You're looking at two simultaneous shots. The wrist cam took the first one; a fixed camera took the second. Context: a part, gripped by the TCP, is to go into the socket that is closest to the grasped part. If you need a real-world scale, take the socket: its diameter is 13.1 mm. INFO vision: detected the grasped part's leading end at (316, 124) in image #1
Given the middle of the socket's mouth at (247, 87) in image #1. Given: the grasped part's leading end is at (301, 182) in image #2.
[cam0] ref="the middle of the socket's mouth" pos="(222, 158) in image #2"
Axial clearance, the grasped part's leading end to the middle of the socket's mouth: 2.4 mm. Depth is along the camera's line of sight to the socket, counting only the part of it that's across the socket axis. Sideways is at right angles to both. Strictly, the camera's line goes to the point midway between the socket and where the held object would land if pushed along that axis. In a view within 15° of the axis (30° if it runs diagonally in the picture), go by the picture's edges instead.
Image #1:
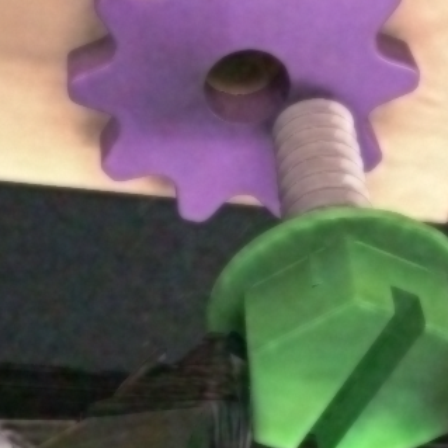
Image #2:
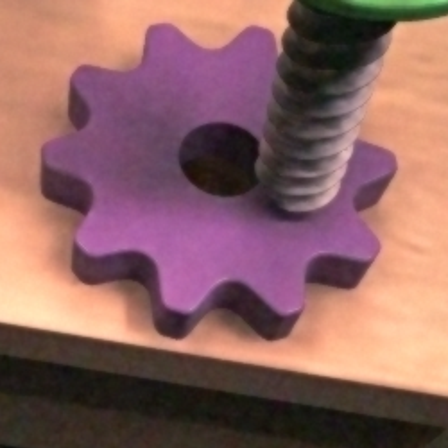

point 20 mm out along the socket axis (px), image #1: (264, 163)
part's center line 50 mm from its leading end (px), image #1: (353, 339)
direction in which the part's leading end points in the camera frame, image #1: [-0.04, -0.55, 0.84]
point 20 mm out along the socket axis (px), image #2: (251, 65)
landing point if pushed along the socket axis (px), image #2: (296, 191)
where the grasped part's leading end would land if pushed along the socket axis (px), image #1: (314, 116)
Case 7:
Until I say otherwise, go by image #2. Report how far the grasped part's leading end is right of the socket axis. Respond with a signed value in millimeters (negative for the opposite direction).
12
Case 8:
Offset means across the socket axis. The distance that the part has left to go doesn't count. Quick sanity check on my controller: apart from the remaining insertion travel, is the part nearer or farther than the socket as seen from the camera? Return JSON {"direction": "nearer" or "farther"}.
{"direction": "nearer"}
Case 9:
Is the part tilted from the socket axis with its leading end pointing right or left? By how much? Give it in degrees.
right, 5.3°
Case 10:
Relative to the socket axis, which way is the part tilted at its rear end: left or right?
left
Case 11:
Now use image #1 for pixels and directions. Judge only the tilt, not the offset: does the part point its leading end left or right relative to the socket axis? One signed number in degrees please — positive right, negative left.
3.8
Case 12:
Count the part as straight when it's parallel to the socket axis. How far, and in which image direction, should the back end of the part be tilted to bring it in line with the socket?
3.8° to the right
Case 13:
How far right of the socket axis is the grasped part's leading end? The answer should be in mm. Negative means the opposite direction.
9
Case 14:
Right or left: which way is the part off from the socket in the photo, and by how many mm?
Right, 9 mm
